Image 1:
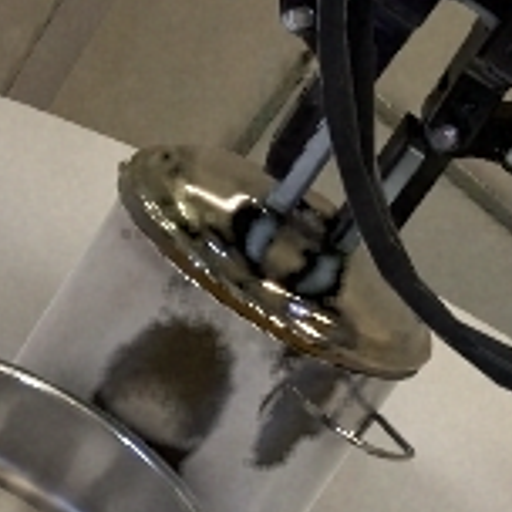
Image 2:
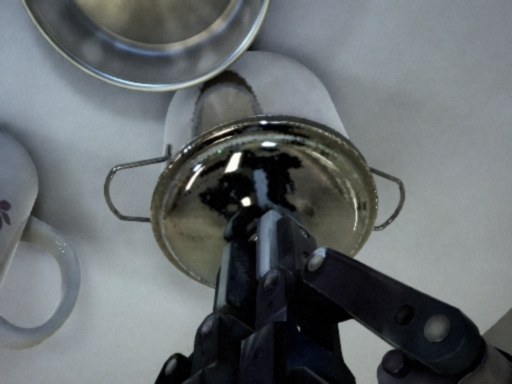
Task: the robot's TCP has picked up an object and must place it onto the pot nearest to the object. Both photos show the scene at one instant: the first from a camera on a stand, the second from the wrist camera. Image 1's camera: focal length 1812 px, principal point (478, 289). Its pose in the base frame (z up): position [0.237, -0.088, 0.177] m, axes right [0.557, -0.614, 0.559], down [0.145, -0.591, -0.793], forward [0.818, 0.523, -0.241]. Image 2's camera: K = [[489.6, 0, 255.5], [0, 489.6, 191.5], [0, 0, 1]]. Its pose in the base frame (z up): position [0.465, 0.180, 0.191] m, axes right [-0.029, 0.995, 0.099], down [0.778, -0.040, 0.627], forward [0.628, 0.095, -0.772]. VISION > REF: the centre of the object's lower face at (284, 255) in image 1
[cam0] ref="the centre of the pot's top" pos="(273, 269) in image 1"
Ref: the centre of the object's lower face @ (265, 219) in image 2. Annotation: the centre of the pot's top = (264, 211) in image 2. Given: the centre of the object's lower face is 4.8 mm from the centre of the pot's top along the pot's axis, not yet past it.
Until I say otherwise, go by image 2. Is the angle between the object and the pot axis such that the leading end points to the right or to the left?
right
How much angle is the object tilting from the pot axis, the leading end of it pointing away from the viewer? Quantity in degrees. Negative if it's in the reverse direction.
+1.3
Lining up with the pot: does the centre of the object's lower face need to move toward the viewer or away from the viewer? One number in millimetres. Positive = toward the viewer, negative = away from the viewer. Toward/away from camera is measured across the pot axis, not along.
+0.2
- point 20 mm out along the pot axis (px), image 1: (313, 209)
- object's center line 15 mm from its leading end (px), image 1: (315, 211)
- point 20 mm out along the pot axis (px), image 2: (270, 244)
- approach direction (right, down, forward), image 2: [-0.10, -0.63, 0.77]
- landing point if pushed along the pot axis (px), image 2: (263, 212)
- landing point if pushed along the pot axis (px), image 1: (275, 269)
